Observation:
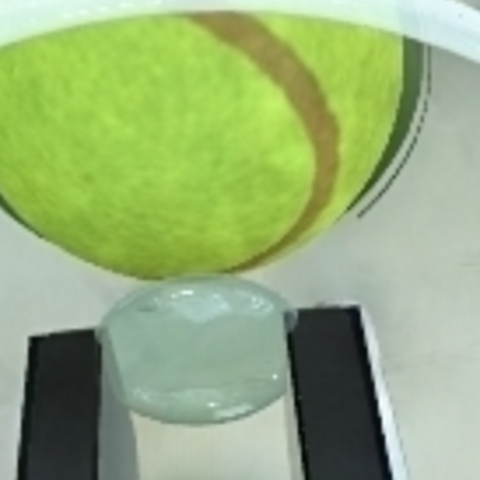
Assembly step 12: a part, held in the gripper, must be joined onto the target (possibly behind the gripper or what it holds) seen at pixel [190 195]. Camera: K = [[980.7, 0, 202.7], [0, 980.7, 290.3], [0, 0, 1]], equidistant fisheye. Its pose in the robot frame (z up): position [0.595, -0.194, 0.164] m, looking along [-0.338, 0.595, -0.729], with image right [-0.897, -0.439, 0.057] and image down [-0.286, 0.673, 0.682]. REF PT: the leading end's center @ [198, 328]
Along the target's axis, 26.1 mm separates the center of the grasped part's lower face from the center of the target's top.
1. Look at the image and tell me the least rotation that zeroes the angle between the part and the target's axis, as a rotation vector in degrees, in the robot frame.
[8, 3, 0]

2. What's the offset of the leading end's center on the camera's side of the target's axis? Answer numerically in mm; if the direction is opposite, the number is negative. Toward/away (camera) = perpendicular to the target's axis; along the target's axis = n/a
+4

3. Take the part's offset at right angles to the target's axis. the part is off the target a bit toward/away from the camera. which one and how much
toward, 4 mm
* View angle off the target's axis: 38°

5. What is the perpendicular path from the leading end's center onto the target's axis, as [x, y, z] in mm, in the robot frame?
[-1.9, 3.2, 0.0]

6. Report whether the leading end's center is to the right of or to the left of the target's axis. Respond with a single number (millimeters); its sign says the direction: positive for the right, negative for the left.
0
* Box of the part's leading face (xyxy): [97, 262, 300, 384]
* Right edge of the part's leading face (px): [300, 321]
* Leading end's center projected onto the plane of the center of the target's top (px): [186, 170]
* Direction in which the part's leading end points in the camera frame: [-0.05, -0.78, 0.62]

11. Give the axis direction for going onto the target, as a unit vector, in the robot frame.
[0.00, 0.00, -1.00]
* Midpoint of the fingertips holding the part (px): [205, 382]

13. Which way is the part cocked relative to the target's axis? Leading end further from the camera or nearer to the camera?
Nearer
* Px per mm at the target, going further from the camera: 6.6
